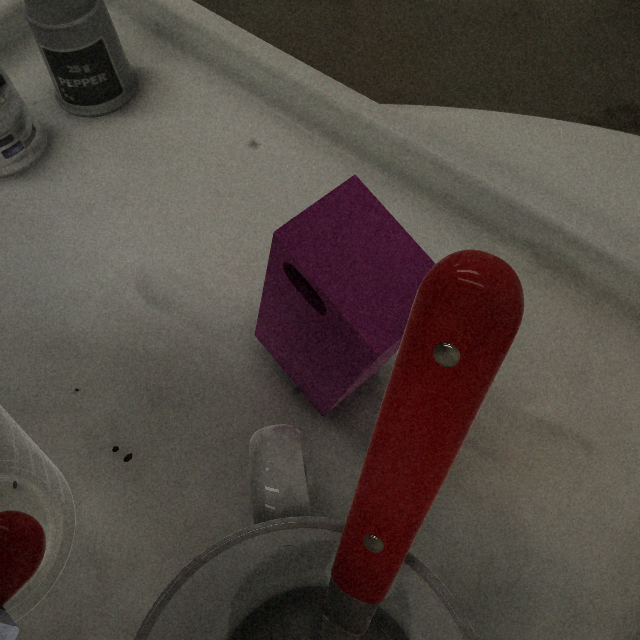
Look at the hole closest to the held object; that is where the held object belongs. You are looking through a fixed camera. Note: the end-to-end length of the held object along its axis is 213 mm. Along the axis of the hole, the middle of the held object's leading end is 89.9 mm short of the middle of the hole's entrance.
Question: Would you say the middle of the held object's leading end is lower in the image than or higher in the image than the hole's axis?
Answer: lower

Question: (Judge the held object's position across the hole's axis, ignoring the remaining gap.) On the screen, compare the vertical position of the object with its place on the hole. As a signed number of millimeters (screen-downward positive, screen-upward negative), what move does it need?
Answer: -5.5 mm

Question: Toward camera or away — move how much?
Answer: 1.4 mm away from the camera.

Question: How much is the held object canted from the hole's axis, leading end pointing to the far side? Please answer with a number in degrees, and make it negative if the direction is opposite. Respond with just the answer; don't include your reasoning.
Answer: 5
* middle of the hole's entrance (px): [304, 288]
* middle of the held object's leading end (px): [35, 519]
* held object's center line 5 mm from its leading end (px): [19, 535]
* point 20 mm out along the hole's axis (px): [249, 330]
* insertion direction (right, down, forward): [0.75, -0.59, 0.30]
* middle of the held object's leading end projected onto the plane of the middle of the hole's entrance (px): [317, 303]
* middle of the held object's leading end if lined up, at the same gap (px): [22, 500]
